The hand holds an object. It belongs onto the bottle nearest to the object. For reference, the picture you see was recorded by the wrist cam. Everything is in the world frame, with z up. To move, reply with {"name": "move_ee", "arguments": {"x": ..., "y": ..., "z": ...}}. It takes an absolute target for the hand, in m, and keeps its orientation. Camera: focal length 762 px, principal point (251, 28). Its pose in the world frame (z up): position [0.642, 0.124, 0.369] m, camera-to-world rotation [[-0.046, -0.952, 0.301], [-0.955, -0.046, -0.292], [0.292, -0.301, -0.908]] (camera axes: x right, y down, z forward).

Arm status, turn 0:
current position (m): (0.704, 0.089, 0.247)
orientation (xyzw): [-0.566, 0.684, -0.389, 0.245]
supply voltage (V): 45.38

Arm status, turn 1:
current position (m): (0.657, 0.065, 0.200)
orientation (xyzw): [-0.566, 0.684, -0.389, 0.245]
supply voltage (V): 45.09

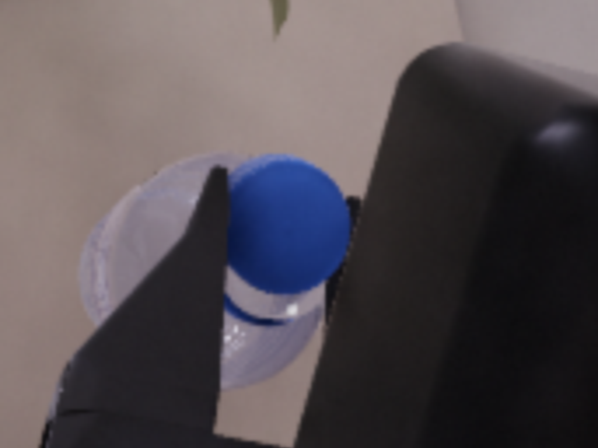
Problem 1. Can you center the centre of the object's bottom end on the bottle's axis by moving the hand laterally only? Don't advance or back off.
{"name": "move_ee", "arguments": {"x": 0.648, "y": 0.062, "z": 0.200}}
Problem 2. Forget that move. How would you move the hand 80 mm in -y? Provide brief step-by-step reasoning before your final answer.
Now at (0.657, 0.065, 0.200)
Move by (0.000, -0.080, 0.000)
x: 0.657 + 0.000 = 0.657
y: 0.065 - 0.080 = -0.015
z: 0.200 + 0.000 = 0.200
Answer: {"name": "move_ee", "arguments": {"x": 0.657, "y": -0.015, "z": 0.200}}
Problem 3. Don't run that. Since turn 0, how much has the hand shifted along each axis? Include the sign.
(-0.047, -0.024, -0.047)
